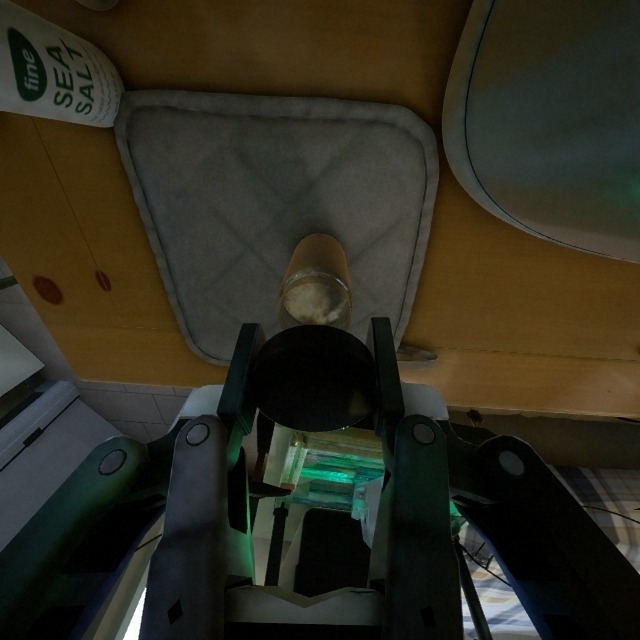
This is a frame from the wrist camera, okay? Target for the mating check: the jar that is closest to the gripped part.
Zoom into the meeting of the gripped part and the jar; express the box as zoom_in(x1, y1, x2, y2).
zoom_in(190, 230, 430, 470)
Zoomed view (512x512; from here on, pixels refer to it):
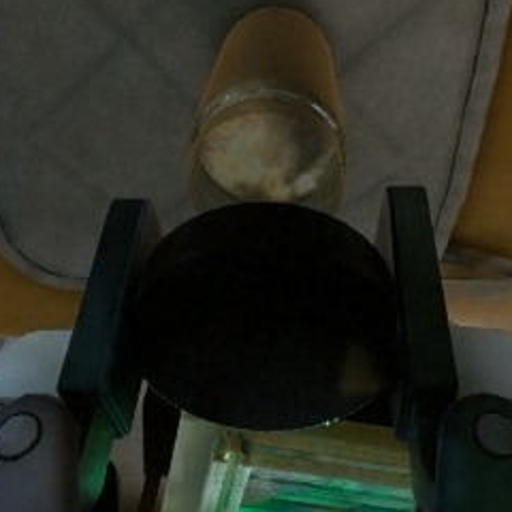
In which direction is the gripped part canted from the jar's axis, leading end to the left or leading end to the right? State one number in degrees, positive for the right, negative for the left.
-1
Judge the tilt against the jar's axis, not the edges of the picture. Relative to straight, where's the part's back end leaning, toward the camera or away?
It's leaning away from the camera.
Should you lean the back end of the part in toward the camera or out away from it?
toward
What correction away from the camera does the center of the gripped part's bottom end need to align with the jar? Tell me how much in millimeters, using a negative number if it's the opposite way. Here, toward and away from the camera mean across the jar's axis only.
-2.1
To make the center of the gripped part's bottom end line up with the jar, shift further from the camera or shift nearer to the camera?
Nearer
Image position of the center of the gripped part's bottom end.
[266, 302]
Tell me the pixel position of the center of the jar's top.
[265, 186]
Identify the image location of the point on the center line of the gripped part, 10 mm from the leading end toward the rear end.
[264, 349]
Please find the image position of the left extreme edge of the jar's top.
[186, 179]
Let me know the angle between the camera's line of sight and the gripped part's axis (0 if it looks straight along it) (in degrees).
46
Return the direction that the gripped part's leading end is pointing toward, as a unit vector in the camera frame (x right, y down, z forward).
[0.02, -0.56, 0.83]
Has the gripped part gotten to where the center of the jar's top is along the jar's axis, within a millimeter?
No
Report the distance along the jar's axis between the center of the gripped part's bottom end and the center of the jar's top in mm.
35.2 mm
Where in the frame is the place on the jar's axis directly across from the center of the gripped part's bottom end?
[254, 292]
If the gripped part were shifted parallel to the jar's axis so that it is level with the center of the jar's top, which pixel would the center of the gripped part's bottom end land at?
[274, 195]
